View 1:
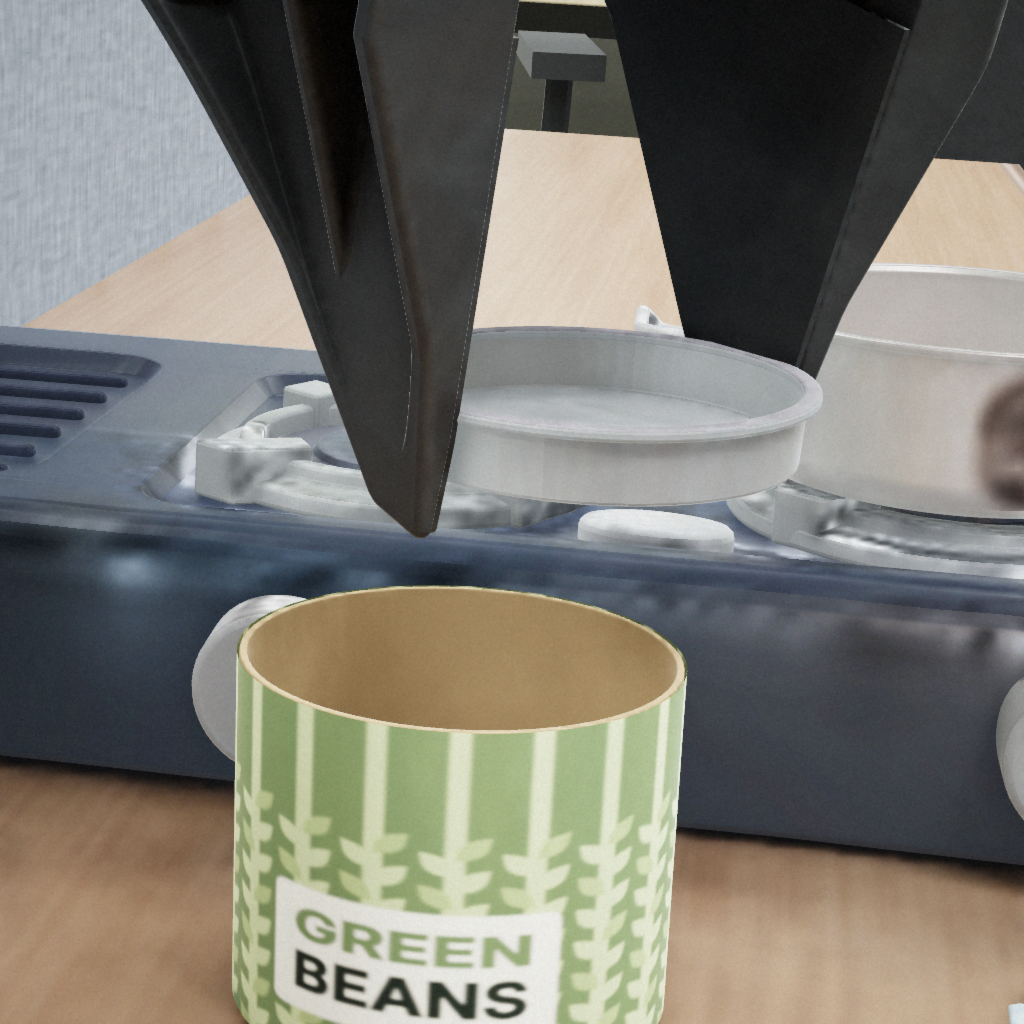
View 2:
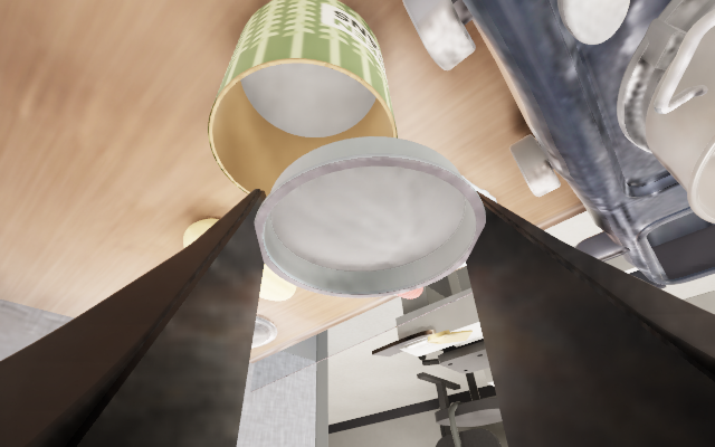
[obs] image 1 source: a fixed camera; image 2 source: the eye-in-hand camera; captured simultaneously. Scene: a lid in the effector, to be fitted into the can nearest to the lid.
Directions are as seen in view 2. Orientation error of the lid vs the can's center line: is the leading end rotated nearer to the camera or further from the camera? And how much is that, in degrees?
Nearer, 0.5 degrees

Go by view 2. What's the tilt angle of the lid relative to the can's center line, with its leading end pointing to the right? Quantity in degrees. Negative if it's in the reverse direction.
0.6

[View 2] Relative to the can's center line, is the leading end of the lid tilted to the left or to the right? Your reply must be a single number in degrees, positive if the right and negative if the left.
0.6

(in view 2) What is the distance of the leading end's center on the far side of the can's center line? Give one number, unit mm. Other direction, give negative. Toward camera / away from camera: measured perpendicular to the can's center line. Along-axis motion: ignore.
2.7
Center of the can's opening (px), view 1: [462, 653]
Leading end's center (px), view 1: [590, 449]
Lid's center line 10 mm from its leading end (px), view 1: [595, 380]
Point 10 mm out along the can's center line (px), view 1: [466, 585]
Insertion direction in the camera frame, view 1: [-0.05, 0.96, 0.27]
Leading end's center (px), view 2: [367, 216]
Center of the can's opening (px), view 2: [306, 150]
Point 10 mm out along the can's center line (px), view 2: [304, 170]
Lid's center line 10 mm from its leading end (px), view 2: [370, 243]
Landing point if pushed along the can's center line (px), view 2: [361, 156]
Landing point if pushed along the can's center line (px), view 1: [578, 636]
